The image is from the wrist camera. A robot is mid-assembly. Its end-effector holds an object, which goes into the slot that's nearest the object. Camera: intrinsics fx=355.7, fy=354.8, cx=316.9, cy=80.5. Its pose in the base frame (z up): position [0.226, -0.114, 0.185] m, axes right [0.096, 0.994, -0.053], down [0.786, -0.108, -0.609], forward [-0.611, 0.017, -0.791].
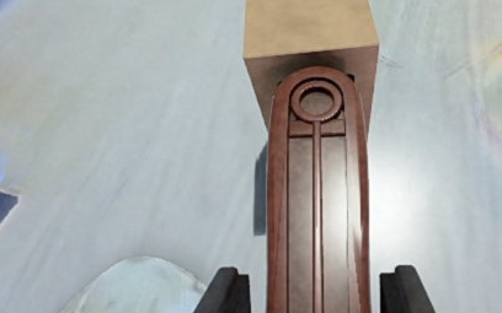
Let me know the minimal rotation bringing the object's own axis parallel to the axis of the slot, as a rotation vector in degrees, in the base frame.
[0, 1, 5]
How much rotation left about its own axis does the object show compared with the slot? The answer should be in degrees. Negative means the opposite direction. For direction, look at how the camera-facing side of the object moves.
0
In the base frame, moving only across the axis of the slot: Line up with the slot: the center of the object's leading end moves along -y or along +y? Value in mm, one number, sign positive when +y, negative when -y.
-0.5
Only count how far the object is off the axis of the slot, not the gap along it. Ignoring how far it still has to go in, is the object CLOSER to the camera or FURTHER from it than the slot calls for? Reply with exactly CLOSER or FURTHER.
CLOSER
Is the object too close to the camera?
Yes.
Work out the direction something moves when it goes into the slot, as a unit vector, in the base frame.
[-1.00, 0.01, 0.00]
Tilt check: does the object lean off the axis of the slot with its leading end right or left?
Right
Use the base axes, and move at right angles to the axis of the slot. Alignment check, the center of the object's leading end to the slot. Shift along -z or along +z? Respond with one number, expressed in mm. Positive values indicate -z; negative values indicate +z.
13.5
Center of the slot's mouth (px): (316, 86)
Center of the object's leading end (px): (316, 73)
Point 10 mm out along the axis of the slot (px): (318, 108)
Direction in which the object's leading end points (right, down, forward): [-0.01, -0.78, 0.62]
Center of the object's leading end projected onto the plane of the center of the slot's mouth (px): (315, 63)
